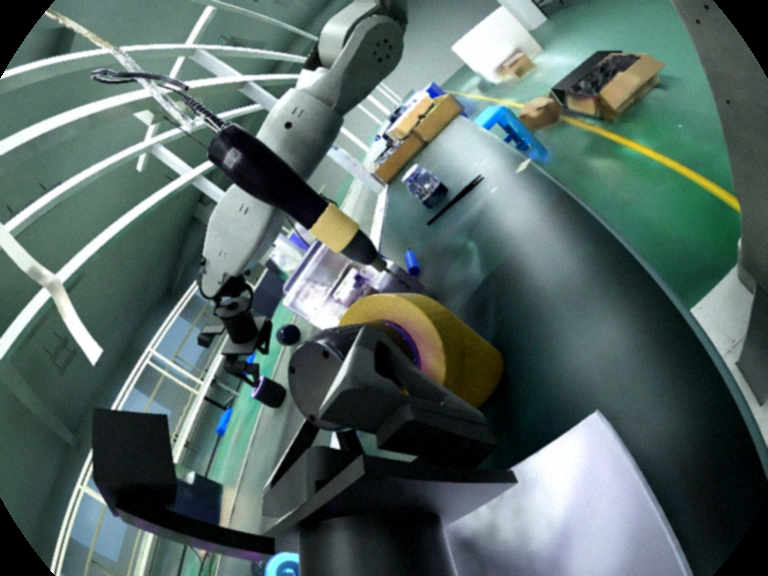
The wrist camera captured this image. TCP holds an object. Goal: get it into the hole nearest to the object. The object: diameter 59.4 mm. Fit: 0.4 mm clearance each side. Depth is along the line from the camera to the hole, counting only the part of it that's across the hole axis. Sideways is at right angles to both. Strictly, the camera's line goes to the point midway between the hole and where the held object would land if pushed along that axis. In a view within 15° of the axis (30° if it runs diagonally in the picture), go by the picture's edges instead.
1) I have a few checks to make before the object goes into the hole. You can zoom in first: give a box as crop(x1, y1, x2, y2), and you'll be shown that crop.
crop(270, 250, 480, 460)
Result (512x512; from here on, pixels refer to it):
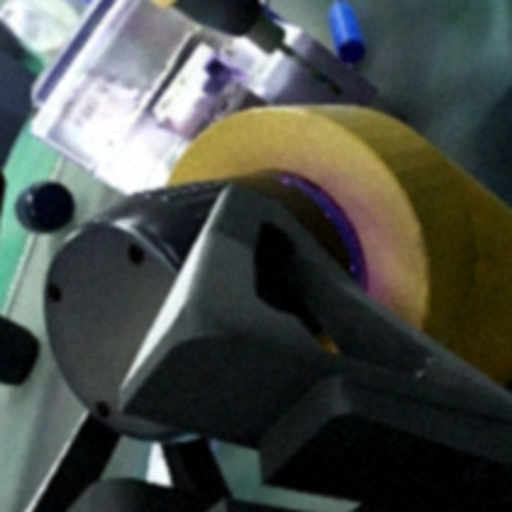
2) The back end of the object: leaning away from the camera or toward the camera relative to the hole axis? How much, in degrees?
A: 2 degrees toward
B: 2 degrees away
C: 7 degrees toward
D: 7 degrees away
A
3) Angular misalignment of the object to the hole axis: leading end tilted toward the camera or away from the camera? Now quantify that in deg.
away, 2 degrees
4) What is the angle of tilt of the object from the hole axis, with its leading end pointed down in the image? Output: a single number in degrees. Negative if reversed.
-3
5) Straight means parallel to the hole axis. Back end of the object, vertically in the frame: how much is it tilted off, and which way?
3°, down
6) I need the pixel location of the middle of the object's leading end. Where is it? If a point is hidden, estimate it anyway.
(272, 271)
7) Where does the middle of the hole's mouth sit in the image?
(273, 272)
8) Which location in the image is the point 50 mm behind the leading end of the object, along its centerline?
(159, 319)
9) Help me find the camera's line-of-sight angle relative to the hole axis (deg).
36 degrees
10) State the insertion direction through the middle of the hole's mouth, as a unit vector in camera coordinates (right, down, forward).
[0.55, 0.00, 0.83]
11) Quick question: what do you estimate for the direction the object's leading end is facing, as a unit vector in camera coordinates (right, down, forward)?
[0.51, -0.03, 0.86]
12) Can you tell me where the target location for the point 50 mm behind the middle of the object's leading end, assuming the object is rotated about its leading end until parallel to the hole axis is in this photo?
(150, 312)
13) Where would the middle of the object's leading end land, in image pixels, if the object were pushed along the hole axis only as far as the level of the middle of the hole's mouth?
(276, 269)
